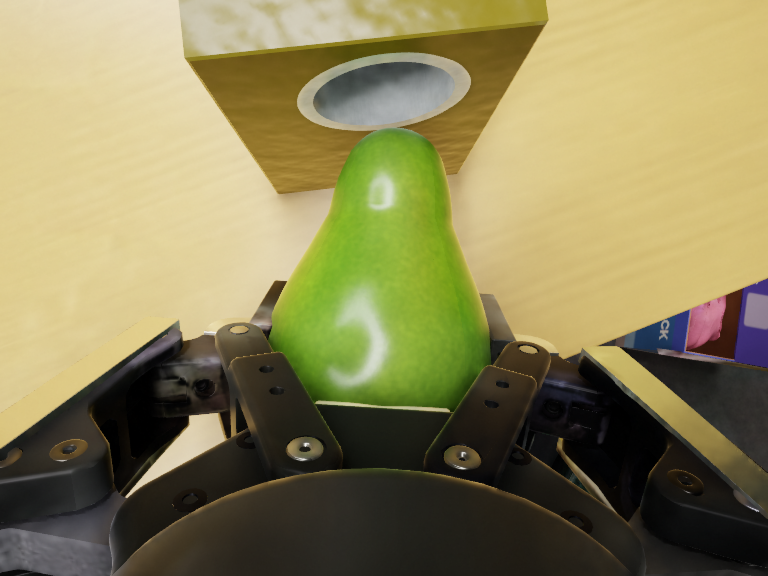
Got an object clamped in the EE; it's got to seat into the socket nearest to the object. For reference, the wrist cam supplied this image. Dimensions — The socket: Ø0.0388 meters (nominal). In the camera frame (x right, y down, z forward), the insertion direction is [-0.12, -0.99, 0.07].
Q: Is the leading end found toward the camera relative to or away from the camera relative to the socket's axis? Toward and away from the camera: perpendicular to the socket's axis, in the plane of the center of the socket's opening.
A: Away

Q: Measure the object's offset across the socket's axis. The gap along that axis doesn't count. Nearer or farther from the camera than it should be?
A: farther

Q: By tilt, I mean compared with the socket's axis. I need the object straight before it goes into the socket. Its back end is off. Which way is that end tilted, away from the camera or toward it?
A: Away from the camera.

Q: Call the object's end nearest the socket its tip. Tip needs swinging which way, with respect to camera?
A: Away from the camera.

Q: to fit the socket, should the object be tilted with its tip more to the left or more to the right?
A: left

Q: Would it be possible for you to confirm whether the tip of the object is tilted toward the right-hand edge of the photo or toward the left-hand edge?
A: It is tilted toward the right-hand edge.

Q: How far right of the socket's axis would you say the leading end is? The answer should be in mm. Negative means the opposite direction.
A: 2.8

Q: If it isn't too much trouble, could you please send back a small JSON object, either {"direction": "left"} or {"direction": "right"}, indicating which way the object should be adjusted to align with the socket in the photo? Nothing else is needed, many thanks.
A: {"direction": "left"}
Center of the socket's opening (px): (383, 97)
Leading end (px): (398, 131)
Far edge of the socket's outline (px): (387, 123)
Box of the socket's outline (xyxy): [313, 61, 454, 125]
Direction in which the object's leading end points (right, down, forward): [0.09, -1.00, 0.01]
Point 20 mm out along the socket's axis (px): (393, 169)
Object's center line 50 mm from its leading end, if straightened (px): (419, 295)
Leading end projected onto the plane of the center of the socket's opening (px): (396, 118)
